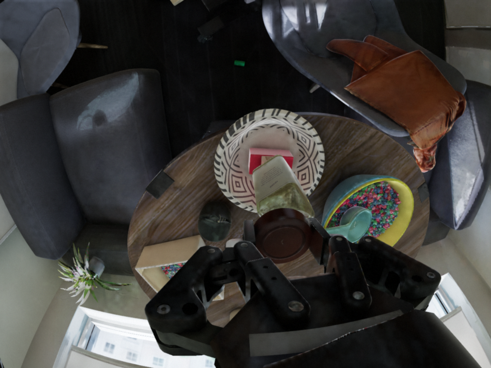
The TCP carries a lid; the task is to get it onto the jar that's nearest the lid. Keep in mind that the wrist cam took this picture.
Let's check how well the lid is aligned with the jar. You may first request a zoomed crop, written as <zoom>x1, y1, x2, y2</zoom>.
<zoom>220, 170, 340, 290</zoom>
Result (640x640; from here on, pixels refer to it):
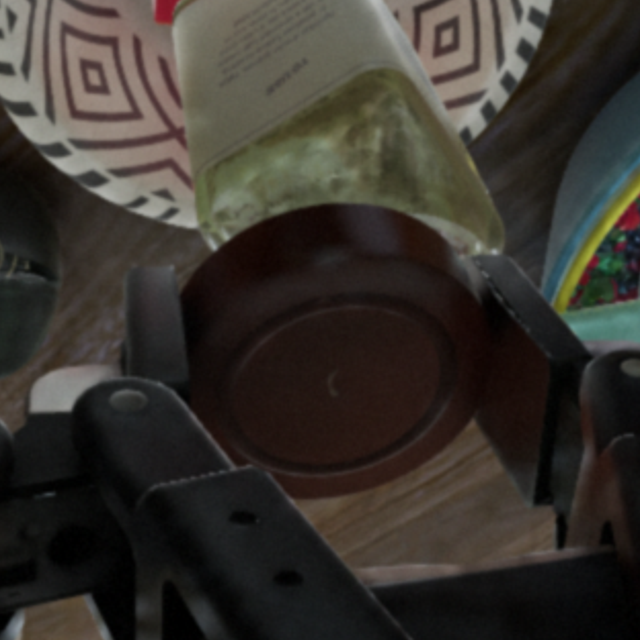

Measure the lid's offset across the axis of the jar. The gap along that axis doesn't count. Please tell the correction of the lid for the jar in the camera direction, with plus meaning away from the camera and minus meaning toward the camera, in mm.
+9.3 mm
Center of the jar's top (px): (382, 314)
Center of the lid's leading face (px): (322, 332)
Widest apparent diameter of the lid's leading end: 311 px
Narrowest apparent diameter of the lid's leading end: 233 px
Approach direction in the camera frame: [-0.03, -0.47, 0.88]
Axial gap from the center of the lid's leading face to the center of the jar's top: 1.06 cm
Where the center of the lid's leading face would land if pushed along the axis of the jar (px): (311, 287)
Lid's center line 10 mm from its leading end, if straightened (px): (333, 380)
